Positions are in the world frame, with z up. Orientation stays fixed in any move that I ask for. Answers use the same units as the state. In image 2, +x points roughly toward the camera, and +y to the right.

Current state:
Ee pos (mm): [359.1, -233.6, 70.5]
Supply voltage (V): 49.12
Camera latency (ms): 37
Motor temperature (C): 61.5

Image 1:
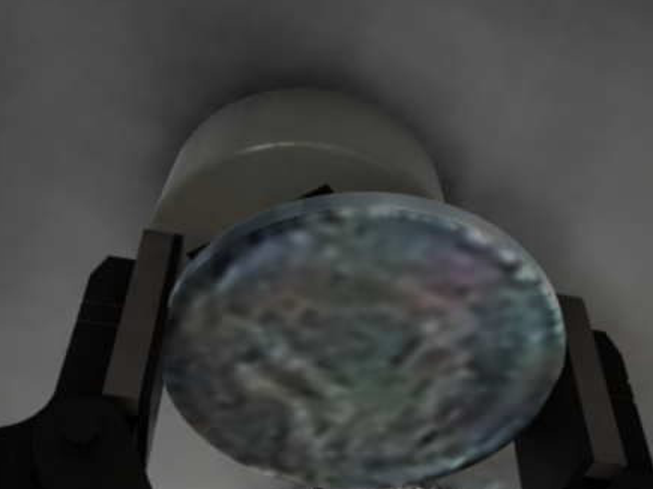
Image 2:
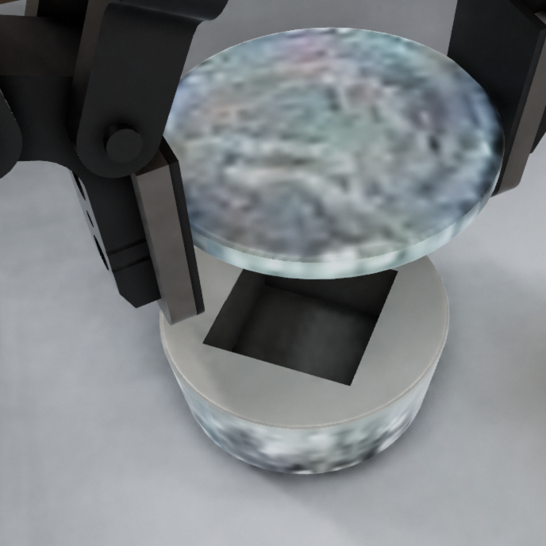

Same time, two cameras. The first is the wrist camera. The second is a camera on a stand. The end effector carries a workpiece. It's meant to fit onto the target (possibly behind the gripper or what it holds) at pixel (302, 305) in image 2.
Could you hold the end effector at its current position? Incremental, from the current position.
[0.0, 0.0, 0.0]

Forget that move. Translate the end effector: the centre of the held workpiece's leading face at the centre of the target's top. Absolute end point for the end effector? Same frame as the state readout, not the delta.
[372.2, -237.0, 43.3]

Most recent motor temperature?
61.5 C
